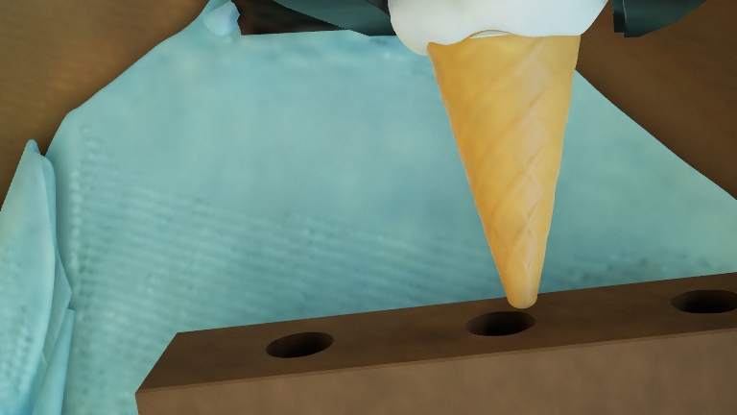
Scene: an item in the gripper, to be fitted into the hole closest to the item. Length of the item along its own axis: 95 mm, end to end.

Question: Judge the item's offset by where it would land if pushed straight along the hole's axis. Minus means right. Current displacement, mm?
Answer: -4.8 mm
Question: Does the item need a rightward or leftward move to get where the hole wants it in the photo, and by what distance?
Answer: Leftward, 4.8 mm
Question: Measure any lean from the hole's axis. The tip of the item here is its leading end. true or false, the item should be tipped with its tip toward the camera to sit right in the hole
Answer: false
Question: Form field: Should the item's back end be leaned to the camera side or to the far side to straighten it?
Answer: The back end should be leaned 4° to the camera side.
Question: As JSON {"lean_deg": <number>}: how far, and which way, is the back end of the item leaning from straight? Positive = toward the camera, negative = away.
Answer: {"lean_deg": -4}
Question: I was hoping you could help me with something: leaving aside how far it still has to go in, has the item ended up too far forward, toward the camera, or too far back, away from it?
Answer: forward
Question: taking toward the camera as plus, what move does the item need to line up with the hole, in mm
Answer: -2.0 mm
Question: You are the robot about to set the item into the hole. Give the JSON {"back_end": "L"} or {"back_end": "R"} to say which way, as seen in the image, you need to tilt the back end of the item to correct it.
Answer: {"back_end": "L"}
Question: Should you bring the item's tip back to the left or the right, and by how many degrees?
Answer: The right, 2°
